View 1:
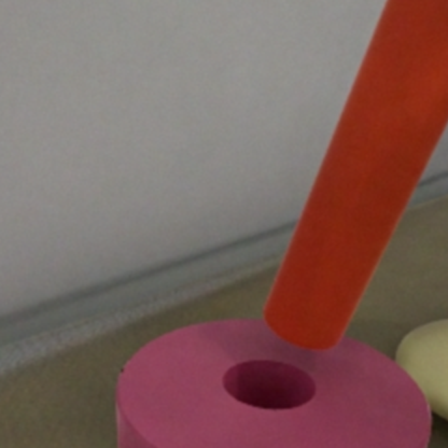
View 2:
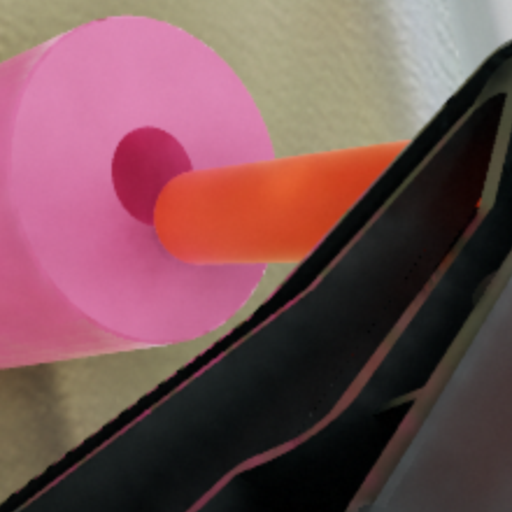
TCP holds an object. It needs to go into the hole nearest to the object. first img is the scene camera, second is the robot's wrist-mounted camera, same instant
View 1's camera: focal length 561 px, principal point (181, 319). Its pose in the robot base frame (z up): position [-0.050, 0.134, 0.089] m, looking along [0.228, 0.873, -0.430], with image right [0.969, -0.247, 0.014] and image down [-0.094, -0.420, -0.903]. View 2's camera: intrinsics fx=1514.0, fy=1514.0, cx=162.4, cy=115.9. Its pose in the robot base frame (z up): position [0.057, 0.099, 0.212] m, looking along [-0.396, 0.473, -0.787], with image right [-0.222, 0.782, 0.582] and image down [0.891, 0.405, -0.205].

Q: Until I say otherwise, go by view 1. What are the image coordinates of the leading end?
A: (299, 328)
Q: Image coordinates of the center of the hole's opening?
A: (268, 383)
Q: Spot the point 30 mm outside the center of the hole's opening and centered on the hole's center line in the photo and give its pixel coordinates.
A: (287, 185)
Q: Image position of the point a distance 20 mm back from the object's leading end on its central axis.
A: (351, 209)
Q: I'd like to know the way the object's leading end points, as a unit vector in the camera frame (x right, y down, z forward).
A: [-0.25, 0.81, 0.53]
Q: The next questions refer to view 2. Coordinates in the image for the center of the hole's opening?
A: (153, 176)
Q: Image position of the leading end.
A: (194, 217)
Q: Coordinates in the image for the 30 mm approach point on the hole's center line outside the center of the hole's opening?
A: (293, 133)
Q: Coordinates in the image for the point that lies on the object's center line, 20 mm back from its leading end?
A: (259, 212)
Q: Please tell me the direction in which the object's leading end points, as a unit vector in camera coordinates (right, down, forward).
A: [-0.38, 0.09, 0.92]
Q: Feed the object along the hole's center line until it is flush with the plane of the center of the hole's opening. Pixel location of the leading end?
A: (164, 225)
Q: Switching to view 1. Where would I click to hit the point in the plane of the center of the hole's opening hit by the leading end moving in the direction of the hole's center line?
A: (294, 366)
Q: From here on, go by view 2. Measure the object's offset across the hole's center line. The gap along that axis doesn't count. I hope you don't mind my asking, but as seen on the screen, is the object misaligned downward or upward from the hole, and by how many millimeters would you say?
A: Downward, 7 mm
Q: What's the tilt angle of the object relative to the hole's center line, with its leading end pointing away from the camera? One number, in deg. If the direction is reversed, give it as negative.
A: +15
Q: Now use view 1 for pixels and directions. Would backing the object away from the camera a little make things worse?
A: Yes
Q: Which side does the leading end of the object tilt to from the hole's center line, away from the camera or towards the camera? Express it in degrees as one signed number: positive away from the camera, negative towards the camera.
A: +4
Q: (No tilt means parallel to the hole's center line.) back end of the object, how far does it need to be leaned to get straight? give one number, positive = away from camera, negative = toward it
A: +4°
